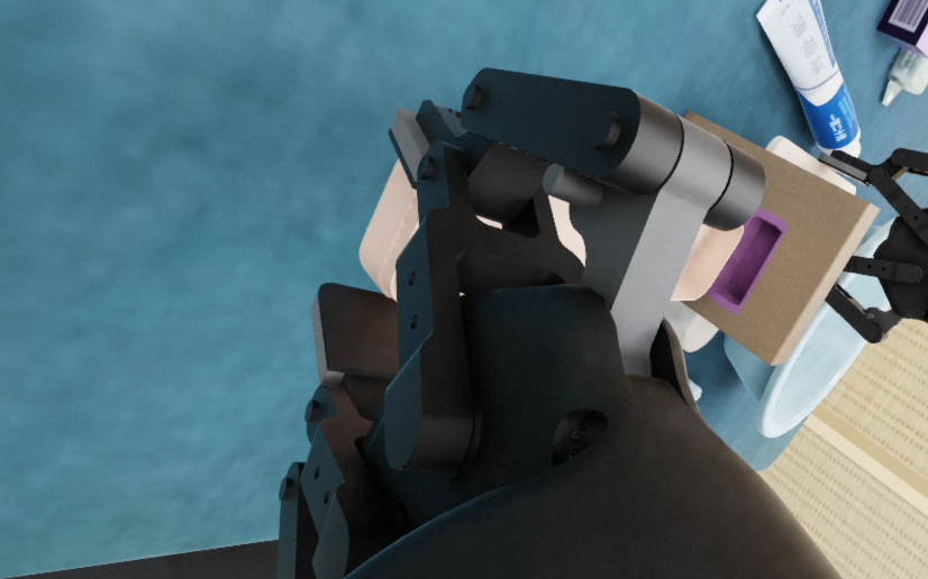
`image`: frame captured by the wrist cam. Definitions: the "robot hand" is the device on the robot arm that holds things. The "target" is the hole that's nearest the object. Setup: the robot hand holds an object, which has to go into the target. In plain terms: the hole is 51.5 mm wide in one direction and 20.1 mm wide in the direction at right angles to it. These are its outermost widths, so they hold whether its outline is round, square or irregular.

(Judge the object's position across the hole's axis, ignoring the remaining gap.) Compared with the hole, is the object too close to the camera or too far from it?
Too far
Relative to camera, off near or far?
Far
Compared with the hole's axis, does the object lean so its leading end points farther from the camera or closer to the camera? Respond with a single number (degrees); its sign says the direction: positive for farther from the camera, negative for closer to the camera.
-0.1
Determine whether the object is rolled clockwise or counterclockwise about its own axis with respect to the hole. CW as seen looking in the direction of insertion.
clockwise
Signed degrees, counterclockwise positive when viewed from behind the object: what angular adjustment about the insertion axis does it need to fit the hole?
+3.8
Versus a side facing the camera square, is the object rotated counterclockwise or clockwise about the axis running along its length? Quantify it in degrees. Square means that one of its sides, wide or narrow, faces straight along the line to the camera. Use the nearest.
27.6° clockwise
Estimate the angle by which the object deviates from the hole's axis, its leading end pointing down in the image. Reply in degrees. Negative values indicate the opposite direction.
-1.3
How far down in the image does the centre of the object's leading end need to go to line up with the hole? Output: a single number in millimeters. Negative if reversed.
0
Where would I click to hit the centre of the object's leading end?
[713, 254]
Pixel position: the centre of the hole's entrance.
[746, 260]
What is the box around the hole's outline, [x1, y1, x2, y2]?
[711, 213, 783, 307]
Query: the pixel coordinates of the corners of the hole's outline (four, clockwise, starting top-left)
[754, 213], [783, 230], [738, 307], [711, 289]
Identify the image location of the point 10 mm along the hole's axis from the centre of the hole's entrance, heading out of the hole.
[739, 259]
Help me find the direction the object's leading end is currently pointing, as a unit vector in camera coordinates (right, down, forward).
[0.55, 0.04, 0.83]
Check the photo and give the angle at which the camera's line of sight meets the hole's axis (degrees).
23.3
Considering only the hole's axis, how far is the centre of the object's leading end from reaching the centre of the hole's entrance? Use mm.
32 mm
